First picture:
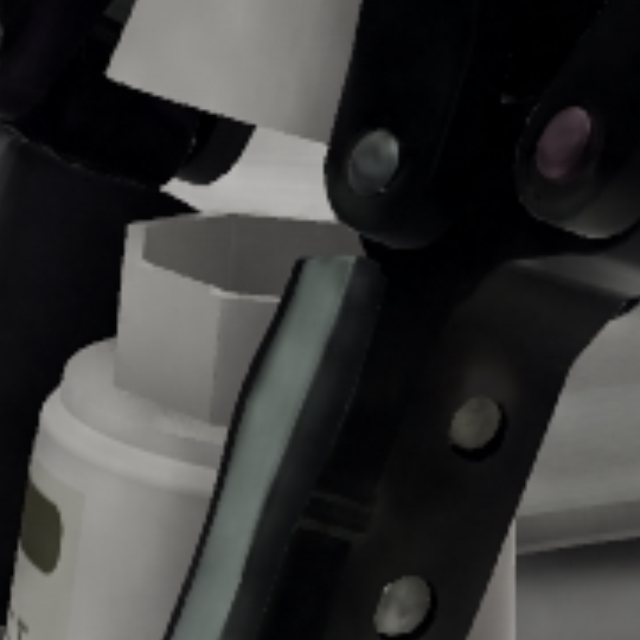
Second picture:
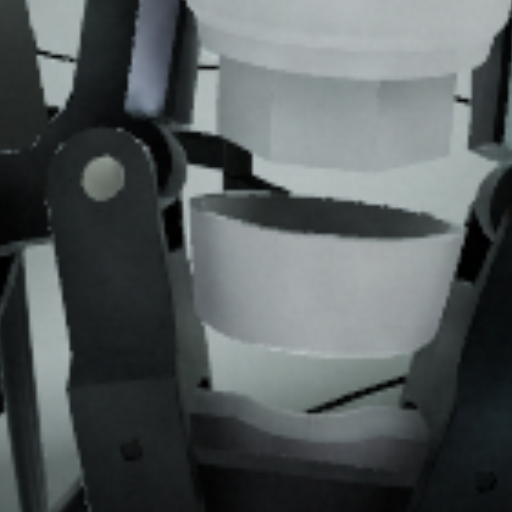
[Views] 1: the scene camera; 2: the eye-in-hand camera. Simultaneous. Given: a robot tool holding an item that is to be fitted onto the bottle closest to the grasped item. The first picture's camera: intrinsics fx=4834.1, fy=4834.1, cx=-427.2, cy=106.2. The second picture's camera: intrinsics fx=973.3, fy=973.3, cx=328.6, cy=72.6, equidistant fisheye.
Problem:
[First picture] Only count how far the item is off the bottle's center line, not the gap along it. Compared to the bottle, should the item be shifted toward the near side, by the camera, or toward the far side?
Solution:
Toward the near side, 1 mm.
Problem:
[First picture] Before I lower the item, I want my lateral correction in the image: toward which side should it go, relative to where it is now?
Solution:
The left.
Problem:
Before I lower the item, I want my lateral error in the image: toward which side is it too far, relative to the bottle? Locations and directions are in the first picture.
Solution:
The right.
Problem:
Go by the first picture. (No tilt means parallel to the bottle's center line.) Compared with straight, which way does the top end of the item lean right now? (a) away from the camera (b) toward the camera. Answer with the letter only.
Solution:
a
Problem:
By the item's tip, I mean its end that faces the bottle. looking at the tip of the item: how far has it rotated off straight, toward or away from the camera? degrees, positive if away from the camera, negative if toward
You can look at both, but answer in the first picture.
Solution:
-11°
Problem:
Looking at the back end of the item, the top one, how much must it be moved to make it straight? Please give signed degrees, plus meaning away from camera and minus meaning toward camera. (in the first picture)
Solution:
-11°
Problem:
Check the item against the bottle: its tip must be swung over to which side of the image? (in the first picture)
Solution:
Right
